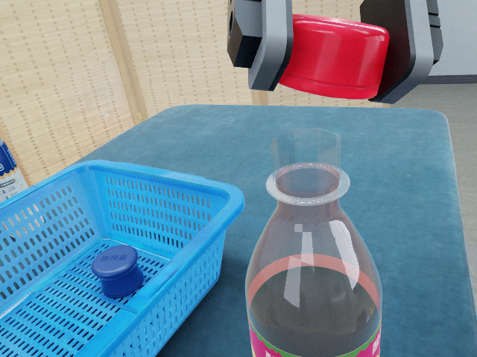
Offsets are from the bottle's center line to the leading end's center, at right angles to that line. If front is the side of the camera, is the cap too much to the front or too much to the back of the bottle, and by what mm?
Too much to the front, 11.8 mm.
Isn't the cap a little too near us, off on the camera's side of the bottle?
Yes
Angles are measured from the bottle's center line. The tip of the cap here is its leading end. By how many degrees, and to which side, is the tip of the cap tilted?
14.2° to the left
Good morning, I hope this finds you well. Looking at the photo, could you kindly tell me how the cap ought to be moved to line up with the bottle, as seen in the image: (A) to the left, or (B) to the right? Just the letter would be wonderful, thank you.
A
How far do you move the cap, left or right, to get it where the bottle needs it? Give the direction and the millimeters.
5.7 mm left
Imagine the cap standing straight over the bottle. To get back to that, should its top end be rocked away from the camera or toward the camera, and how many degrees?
Toward the camera, 3.8 degrees.
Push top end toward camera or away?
toward
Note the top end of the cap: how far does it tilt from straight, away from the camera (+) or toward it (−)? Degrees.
3.8°
